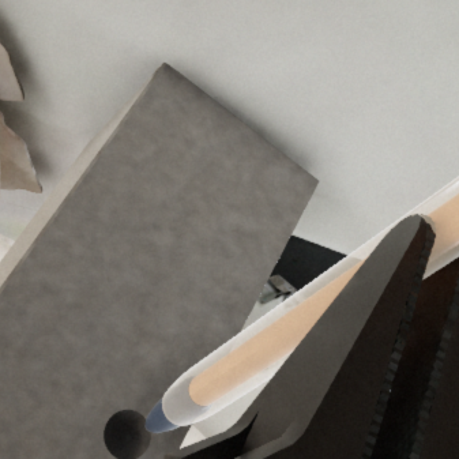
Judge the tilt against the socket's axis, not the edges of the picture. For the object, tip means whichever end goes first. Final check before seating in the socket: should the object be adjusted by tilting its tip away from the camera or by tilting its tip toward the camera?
It should be adjusted by tilting its tip 6° away from the camera.

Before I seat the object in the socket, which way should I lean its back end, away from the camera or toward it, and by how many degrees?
Toward the camera, by 6 degrees.

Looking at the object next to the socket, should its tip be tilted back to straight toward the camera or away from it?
Its tip should be tilted back away from the camera.

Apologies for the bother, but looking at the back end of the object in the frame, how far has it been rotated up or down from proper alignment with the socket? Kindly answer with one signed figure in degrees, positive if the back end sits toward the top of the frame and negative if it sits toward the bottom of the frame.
+6°

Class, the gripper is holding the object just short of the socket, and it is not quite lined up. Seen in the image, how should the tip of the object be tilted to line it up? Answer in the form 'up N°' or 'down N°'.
up 6°

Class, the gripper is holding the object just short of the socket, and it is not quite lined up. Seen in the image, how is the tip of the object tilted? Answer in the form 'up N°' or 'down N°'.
down 6°
